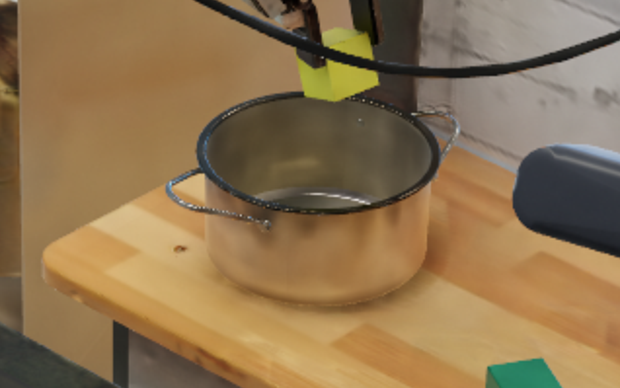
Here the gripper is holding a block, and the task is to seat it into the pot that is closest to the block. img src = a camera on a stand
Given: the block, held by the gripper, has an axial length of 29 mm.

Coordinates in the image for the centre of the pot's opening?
(318, 149)

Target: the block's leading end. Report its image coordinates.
(341, 90)

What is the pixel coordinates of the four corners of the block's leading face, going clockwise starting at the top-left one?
(304, 96), (348, 79), (379, 84), (335, 102)

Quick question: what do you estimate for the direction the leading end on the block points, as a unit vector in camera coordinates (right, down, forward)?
[0.20, 0.94, 0.27]

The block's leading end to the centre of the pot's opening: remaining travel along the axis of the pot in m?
0.0315 m

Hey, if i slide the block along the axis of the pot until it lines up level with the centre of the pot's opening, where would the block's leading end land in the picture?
(340, 142)

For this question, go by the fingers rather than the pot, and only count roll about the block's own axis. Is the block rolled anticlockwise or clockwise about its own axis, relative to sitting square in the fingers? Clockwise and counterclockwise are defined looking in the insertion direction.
anticlockwise

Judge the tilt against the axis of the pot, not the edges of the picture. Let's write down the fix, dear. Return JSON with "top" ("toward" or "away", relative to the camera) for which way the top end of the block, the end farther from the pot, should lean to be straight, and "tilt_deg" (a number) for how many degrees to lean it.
{"top": "toward", "tilt_deg": 14}

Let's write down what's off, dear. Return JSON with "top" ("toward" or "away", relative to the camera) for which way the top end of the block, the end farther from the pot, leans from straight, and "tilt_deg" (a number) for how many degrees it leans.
{"top": "away", "tilt_deg": 14}

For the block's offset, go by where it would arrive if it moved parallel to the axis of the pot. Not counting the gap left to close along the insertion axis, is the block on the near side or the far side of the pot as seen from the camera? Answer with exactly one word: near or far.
far

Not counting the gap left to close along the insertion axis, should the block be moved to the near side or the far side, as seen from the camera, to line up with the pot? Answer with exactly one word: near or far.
near

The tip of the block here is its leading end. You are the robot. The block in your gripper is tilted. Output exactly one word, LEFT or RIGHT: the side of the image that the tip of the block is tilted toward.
RIGHT

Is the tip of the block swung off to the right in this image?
Yes.

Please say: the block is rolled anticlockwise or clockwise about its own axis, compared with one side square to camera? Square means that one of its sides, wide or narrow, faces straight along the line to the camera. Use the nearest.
anticlockwise
